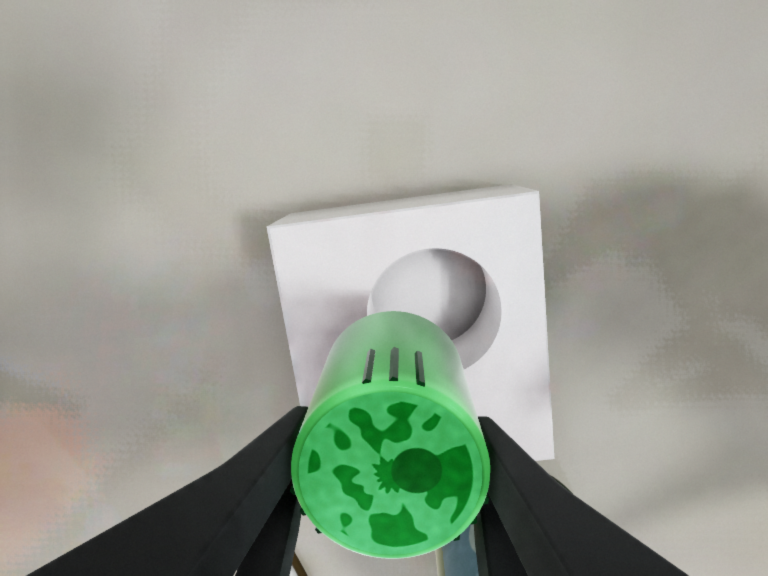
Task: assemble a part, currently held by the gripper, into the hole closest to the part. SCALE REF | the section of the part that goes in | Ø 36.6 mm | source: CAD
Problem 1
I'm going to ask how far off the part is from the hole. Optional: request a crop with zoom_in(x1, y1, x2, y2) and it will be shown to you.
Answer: zoom_in(210, 150, 590, 530)
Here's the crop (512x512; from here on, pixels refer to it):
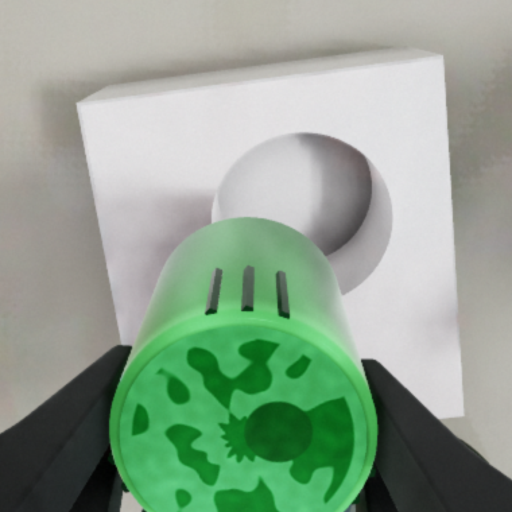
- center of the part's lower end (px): (247,305)
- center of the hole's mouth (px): (301,221)
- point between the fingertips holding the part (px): (244,382)
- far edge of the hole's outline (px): (309,305)
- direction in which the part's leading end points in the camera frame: [0.03, -0.24, 0.97]
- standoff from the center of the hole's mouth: 19.4 mm
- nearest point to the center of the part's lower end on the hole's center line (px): (308,251)
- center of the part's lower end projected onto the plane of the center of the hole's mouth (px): (247,269)
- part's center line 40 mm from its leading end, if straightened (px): (246,421)
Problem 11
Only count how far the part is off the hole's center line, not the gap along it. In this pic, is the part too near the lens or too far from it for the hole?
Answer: Too far
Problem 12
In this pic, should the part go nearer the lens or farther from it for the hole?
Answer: Nearer
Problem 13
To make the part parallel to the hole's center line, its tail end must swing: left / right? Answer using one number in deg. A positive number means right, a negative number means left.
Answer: 1
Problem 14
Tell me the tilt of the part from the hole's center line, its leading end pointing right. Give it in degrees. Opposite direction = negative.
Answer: 1
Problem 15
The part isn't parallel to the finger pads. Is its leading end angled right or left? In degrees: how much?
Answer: 0°
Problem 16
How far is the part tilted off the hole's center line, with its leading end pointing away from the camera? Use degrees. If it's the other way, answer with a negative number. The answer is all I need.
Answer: 1
